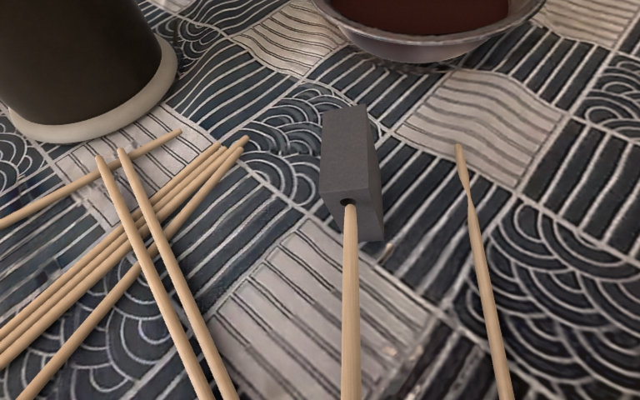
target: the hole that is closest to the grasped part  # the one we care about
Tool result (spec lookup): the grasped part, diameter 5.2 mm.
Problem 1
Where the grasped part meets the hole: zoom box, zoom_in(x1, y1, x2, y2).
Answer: zoom_in(300, 170, 400, 270)
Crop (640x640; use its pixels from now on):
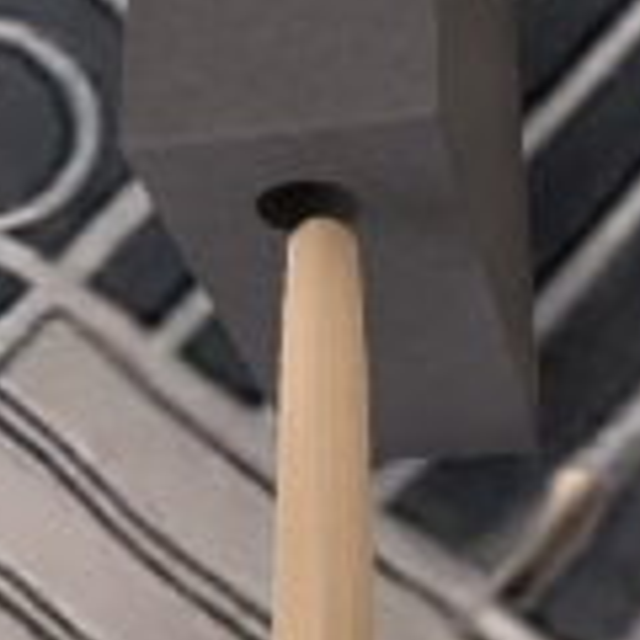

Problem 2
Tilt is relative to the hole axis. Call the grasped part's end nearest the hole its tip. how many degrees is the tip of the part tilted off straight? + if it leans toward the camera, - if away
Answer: -11°

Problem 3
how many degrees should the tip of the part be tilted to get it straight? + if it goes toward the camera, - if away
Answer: +11°

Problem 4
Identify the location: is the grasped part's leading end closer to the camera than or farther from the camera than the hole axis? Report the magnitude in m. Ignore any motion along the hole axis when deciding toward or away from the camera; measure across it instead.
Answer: Closer, 0.0020 m
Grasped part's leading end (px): x=322, y=232
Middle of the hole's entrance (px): x=307, y=207
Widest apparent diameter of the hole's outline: 108 px
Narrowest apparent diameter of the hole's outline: 52 px
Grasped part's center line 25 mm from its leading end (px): x=324, y=612
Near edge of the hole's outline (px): x=307, y=180
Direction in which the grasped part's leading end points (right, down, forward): [0.06, -0.75, 0.65]
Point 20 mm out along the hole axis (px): x=307, y=521
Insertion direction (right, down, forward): [0.04, -0.87, 0.49]
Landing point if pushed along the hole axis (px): x=322, y=190
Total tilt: 11°
